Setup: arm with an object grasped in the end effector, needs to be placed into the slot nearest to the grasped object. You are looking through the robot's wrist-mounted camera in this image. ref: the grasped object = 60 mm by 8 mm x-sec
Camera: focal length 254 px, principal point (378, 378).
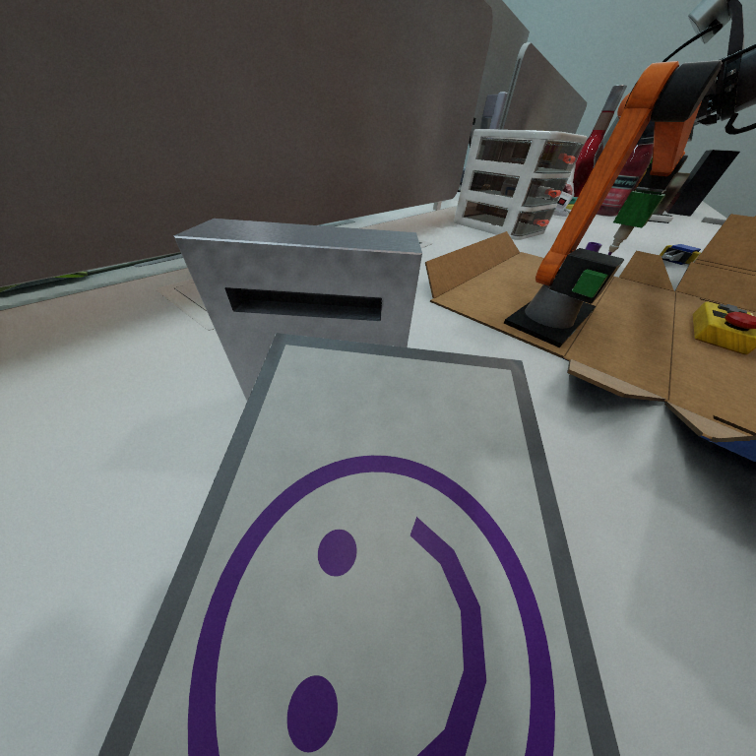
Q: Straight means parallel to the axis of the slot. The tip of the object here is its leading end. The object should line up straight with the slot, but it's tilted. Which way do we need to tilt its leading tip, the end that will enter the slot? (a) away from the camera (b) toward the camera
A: a

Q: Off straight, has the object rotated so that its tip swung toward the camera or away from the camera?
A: Toward the camera

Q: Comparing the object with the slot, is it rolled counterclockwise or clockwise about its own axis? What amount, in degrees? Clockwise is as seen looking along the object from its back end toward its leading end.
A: 1 degree clockwise

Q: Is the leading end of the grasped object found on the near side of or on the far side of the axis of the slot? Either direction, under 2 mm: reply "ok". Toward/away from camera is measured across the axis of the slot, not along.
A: near side

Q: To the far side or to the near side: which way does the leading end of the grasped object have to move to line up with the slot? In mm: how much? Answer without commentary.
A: 20.0 mm to the far side
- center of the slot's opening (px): (305, 305)
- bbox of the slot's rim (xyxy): [224, 287, 382, 321]
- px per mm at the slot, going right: 2.6
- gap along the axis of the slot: 44.6 mm
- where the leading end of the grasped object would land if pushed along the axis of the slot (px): (393, 284)
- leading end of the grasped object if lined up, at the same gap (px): (267, 379)
